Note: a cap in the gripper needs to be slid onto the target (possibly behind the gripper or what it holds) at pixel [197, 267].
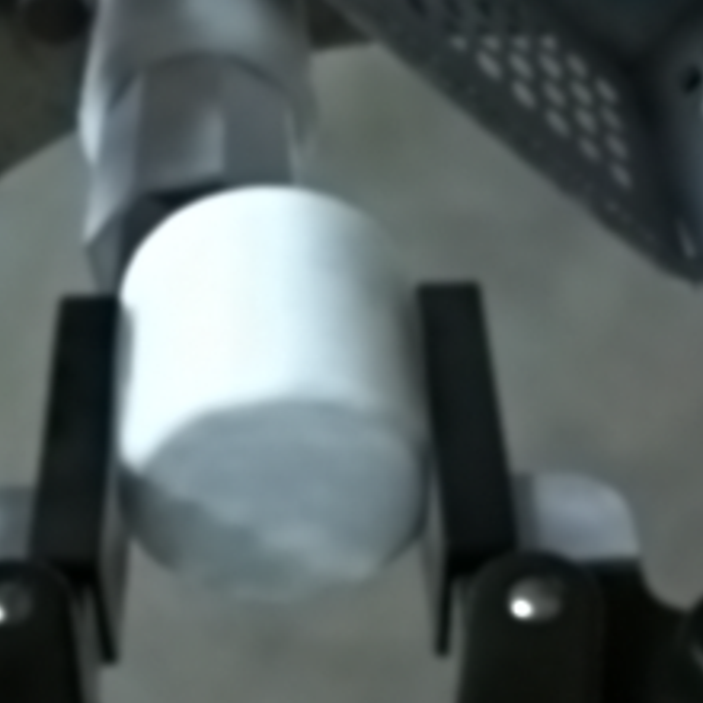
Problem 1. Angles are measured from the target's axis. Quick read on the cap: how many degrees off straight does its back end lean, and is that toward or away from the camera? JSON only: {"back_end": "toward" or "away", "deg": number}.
{"back_end": "away", "deg": 3}
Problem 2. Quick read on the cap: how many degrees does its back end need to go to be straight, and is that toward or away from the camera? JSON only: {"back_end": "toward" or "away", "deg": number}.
{"back_end": "toward", "deg": 3}
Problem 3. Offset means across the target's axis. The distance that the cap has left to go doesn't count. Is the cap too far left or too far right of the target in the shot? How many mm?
Right, 8.6 mm
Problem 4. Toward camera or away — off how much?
3.3 mm toward the camera.
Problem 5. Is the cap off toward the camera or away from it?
toward
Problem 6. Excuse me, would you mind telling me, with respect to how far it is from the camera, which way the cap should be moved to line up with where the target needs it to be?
Farther from the camera
